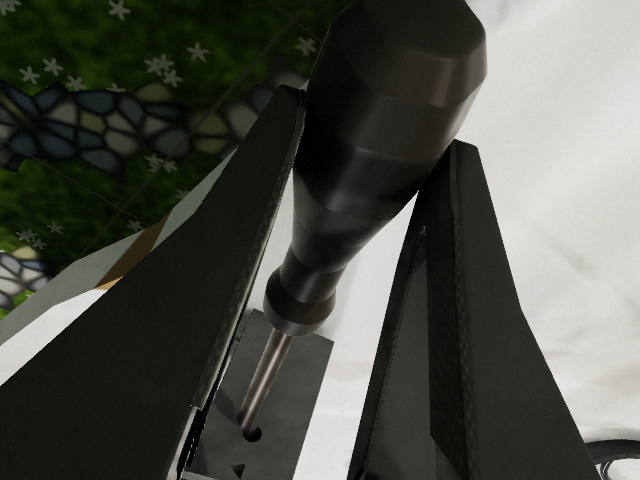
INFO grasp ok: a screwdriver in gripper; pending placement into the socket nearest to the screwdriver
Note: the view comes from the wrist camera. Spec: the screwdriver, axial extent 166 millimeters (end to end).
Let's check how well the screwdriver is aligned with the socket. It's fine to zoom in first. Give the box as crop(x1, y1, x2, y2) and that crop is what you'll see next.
crop(190, 370, 290, 470)
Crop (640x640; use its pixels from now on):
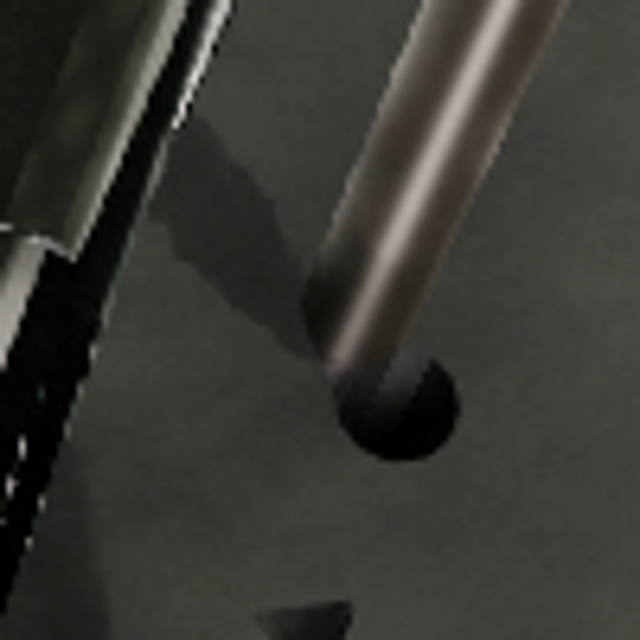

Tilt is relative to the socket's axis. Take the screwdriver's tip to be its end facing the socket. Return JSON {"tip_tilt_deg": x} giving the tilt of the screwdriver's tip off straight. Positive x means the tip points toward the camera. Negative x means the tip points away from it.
{"tip_tilt_deg": -8}

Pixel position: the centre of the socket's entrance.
[397, 402]

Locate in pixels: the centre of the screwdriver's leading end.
[337, 354]

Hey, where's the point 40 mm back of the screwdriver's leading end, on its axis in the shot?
[474, 41]

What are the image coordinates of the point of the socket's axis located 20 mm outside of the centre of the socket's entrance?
[491, 215]

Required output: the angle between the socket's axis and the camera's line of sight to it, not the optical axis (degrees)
29 degrees

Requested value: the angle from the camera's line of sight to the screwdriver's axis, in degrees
21 degrees

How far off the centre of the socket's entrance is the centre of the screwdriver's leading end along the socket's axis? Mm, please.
2.2 mm

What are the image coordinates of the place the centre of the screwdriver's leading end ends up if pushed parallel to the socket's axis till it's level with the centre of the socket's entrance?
[327, 374]

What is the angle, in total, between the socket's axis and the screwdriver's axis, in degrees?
8 degrees
